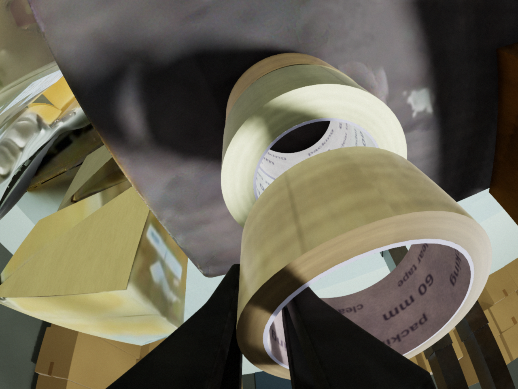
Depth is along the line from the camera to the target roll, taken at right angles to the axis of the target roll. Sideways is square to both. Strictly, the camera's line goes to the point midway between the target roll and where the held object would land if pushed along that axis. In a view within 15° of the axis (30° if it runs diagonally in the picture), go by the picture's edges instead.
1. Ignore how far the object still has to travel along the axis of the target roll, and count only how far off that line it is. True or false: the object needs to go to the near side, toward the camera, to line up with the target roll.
True
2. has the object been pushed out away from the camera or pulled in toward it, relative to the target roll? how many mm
pushed out away from the camera, 5.5 mm
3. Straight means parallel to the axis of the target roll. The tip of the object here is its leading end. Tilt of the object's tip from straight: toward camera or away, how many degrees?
Away, 11°
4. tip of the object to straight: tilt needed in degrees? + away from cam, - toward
-11°
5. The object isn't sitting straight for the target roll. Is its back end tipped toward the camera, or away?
Toward
